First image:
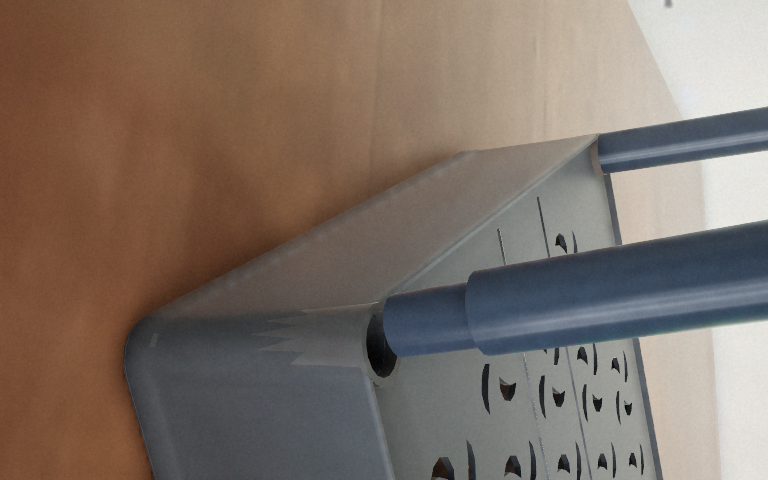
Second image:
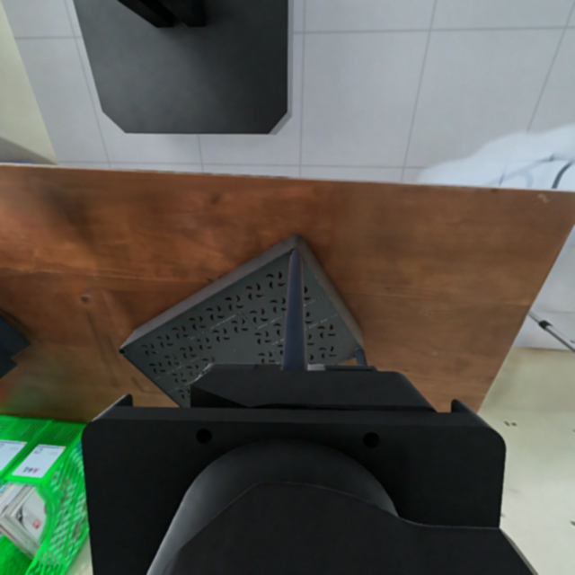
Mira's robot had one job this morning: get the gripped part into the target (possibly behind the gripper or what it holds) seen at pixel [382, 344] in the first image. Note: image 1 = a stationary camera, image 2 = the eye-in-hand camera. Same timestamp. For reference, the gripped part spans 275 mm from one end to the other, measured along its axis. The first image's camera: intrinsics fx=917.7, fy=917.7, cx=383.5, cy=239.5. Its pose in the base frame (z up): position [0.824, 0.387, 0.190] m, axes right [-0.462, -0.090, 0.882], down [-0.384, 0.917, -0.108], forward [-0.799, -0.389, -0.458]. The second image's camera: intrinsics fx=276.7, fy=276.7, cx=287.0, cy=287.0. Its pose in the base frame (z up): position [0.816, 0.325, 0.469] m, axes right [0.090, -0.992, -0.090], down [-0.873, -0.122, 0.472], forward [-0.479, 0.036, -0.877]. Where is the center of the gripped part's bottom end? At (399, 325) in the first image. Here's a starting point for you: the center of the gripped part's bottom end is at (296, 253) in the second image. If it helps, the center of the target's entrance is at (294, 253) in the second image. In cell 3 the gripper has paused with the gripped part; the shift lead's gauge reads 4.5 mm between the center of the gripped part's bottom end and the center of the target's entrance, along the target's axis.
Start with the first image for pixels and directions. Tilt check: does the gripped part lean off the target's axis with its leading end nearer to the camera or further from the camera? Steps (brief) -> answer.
Leading end at (399, 325)
50 mm back along its center line: (658, 286)
If it were straight, that would be at (662, 306)
The difference has a component of 2.0 px nearer to the camera
At about 1.19 px/mm, that's 2.0 / 1.19 = 1.7 mm
Its tail end leans asin(1.7 / 50) = 2° that way, so its leading end points further from the camera
Answer: further
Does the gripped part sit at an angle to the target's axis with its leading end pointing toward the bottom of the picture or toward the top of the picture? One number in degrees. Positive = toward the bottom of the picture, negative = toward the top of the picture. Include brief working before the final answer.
Leading end at (399, 325)
50 mm back along its center line: (658, 286)
If it were straight, that would be at (662, 306)
The difference has a component of 19.7 px toward the top of the picture
At about 5.96 px/mm, that's 19.7 / 5.96 = 3.3 mm
Its tail end leans asin(3.3 / 50) = 4° that way, so its leading end points toward the bottom of the picture
Answer: 4
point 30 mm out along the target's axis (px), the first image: (527, 335)
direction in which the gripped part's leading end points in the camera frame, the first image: [-0.86, 0.18, 0.48]
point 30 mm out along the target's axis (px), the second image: (292, 261)
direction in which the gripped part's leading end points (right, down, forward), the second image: [0.03, -0.43, 0.90]
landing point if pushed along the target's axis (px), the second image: (296, 252)
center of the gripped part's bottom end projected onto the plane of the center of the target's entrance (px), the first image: (378, 327)
